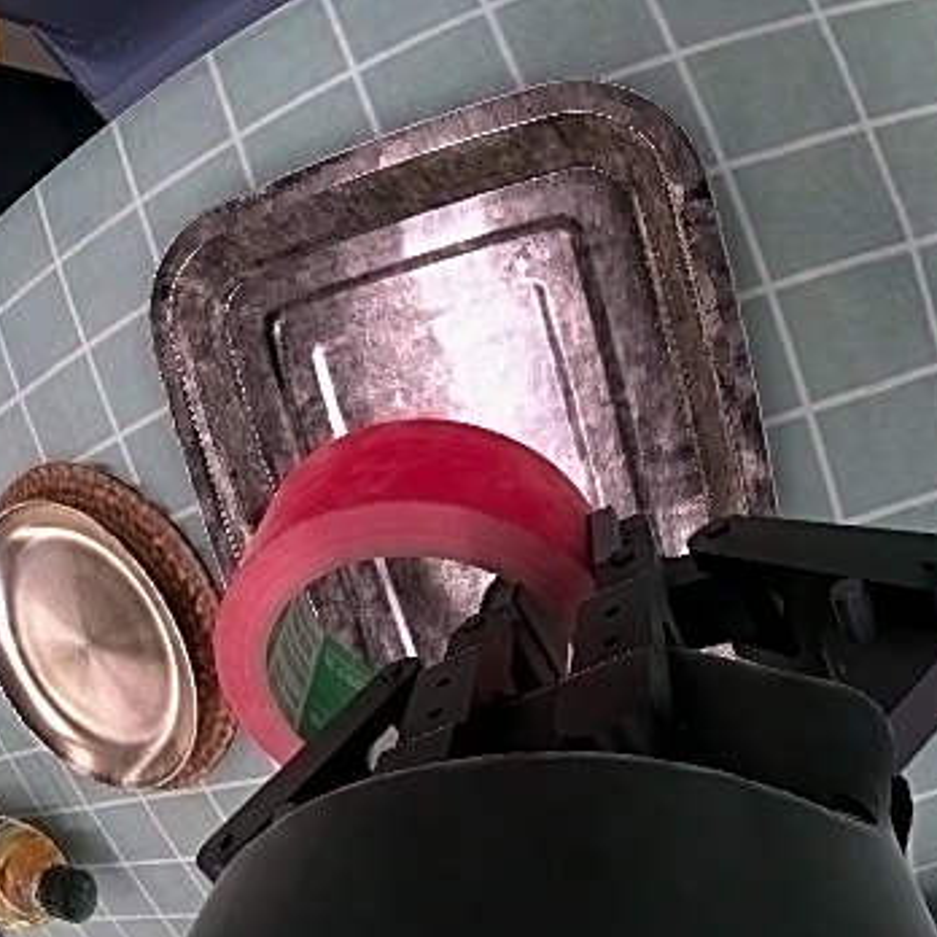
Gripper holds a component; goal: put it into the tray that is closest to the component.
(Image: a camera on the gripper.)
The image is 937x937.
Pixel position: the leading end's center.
(432, 585)

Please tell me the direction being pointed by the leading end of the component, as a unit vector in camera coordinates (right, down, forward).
[-0.06, -0.52, 0.85]

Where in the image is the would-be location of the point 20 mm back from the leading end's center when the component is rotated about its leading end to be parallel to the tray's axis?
(410, 612)

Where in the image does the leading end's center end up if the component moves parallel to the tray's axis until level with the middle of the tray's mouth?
(454, 559)

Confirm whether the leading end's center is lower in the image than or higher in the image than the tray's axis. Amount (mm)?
Lower, 4.7 mm

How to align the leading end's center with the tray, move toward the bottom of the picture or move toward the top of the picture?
Up

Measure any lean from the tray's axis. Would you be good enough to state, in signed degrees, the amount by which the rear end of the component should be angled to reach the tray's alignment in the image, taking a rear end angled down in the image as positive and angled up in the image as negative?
-14°

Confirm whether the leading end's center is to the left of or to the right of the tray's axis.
Left
